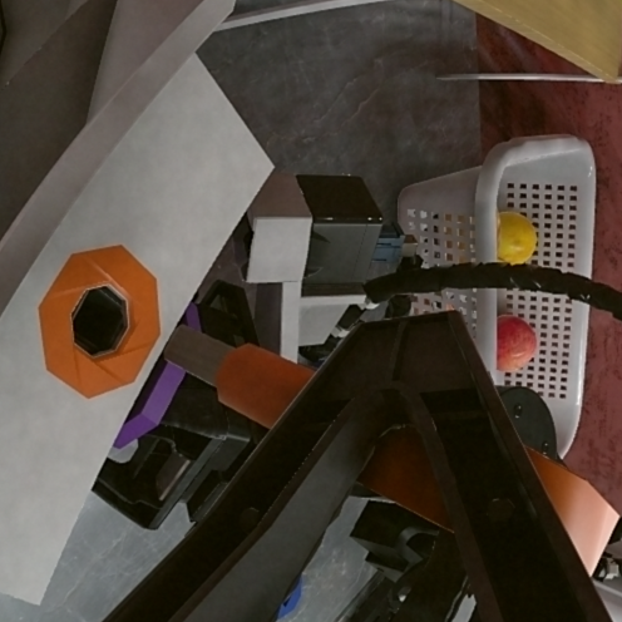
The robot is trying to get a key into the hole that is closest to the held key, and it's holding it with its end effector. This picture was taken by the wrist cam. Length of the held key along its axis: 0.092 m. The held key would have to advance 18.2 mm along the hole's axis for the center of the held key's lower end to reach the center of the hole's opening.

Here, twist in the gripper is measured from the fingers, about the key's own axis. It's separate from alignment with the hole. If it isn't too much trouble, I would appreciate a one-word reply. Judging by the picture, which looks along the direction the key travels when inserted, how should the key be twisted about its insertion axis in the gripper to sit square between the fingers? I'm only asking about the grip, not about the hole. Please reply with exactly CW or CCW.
CW

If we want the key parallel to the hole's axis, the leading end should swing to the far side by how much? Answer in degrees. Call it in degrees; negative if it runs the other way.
-5

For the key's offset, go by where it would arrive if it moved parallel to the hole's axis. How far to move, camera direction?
7.8 mm toward the camera.

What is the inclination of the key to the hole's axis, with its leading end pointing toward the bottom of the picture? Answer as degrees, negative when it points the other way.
-8

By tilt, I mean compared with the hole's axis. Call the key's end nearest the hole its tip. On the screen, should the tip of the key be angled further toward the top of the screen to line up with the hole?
No

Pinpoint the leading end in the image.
[178, 344]

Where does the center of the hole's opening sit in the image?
[103, 321]

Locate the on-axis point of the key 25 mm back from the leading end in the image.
[251, 380]

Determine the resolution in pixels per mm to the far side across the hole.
3.6

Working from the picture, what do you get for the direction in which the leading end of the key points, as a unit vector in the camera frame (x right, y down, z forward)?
[-0.80, -0.34, 0.50]

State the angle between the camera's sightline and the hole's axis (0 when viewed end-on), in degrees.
34

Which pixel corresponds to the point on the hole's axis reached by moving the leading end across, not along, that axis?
[152, 331]
